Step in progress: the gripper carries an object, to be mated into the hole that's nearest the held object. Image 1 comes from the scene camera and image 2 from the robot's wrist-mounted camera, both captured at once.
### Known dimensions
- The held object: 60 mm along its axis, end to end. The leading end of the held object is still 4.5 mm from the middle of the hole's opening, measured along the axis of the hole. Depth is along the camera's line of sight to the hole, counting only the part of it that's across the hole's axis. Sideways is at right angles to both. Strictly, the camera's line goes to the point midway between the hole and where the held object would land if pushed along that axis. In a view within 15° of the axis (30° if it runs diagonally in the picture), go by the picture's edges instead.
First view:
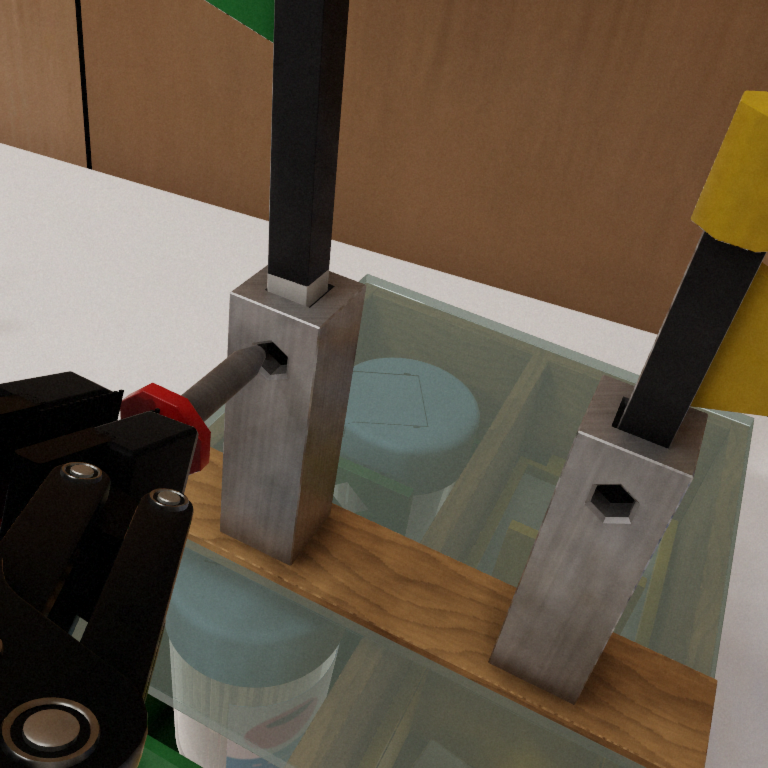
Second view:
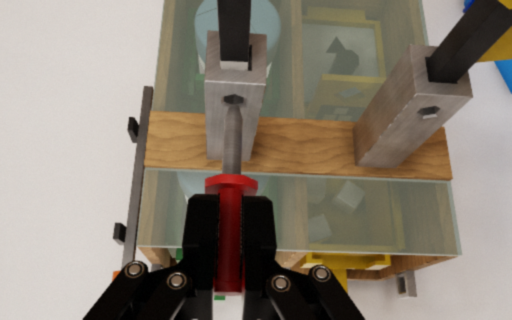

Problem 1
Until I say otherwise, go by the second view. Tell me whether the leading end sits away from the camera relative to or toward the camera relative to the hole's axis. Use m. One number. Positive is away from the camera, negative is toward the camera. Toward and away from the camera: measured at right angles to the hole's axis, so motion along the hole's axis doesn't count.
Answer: -0.0047

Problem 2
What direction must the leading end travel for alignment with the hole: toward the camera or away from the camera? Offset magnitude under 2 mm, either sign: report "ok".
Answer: Away

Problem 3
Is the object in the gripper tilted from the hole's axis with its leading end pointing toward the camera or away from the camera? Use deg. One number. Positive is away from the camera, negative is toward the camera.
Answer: +1
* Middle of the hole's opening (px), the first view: (269, 360)
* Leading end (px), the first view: (259, 352)
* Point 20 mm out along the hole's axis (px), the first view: (210, 413)
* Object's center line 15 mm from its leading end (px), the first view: (213, 391)
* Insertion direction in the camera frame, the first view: [0.42, -0.50, 0.76]
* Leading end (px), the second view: (234, 106)
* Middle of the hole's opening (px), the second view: (233, 101)
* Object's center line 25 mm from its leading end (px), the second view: (231, 176)
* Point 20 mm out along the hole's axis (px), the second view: (231, 154)
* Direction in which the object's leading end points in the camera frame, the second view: [0.02, -0.92, 0.38]
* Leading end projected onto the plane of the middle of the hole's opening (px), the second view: (234, 94)
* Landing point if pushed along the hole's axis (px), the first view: (271, 341)
